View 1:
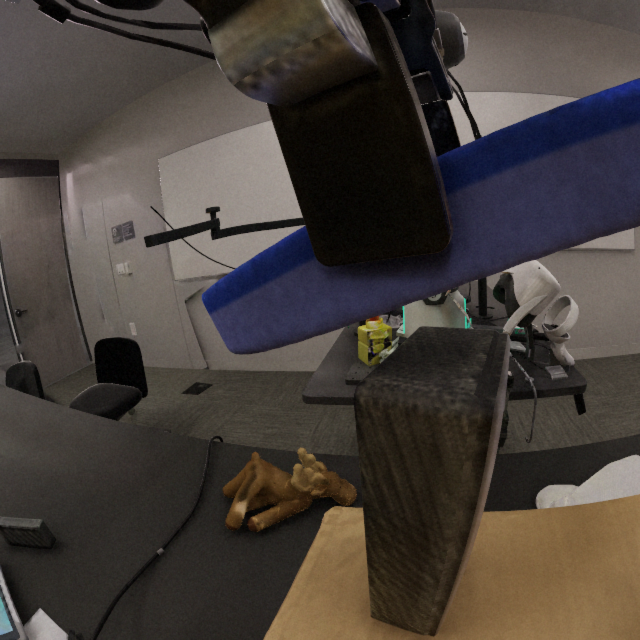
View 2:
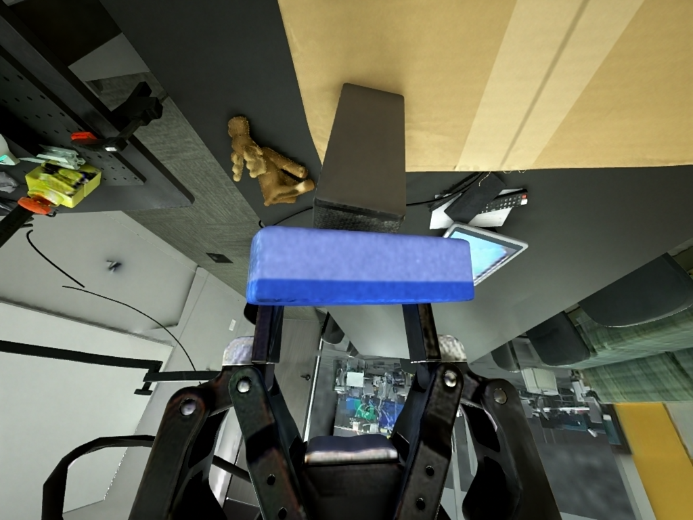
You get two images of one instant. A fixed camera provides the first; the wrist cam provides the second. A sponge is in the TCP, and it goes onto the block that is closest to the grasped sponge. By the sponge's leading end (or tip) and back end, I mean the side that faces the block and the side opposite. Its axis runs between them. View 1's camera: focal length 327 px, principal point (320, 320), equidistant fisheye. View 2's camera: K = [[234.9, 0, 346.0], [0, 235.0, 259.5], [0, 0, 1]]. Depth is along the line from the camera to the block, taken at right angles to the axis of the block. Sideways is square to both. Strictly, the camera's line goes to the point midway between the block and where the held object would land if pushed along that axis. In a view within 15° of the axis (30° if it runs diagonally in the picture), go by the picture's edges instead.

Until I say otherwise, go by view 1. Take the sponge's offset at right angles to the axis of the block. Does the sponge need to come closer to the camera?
Yes.

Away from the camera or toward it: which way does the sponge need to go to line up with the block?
toward

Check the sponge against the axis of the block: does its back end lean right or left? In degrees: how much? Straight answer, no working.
19° left

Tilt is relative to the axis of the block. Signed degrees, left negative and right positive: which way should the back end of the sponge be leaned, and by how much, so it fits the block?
+19°
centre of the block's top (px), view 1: (447, 351)
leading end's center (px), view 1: (444, 256)
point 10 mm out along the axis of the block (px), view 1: (447, 315)
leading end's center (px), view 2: (347, 264)
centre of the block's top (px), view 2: (355, 227)
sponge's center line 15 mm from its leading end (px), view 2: (347, 294)
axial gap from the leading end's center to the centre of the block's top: 2.46 cm
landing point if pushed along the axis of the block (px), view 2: (351, 227)
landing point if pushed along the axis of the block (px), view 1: (447, 348)
